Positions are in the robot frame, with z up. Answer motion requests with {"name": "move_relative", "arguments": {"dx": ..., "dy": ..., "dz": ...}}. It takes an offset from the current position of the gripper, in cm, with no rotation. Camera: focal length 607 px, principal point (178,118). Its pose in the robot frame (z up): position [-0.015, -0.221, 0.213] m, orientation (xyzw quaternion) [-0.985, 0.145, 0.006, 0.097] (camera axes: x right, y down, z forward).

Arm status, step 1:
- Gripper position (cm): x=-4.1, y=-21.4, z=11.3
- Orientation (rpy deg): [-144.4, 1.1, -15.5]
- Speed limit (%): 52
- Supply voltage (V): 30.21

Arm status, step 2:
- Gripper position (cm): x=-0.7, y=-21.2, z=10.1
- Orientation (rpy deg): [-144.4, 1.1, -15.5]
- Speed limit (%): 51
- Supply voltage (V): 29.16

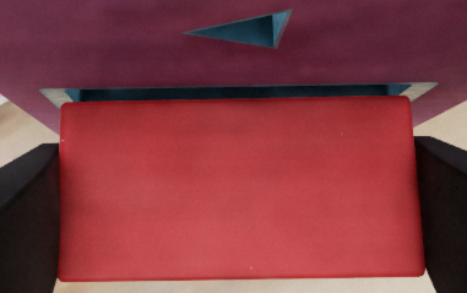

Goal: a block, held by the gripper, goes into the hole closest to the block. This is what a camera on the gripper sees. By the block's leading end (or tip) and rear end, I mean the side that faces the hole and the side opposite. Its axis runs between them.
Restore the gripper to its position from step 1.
{"name": "move_relative", "arguments": {"dx": -3.4, "dy": -0.2, "dz": 1.2}}

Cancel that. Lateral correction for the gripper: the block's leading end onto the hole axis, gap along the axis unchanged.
{"name": "move_relative", "arguments": {"dx": 0.1, "dy": 0.0, "dz": -0.2}}
